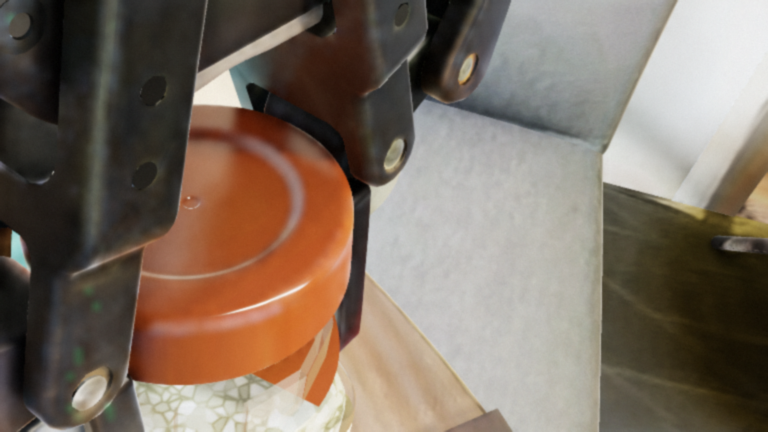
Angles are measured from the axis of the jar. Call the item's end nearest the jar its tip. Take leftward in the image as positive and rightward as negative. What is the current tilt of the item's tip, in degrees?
-6°

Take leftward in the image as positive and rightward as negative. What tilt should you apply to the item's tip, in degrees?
6°

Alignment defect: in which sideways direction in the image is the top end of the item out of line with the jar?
Left

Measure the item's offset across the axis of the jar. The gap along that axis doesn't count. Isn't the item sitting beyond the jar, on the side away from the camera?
Yes

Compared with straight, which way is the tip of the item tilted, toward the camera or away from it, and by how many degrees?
Toward the camera, 6°

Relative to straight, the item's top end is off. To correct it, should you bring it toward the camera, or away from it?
toward

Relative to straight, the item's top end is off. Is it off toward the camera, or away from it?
away

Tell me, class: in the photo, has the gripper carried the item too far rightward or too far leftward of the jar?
It has carried it too far leftward.
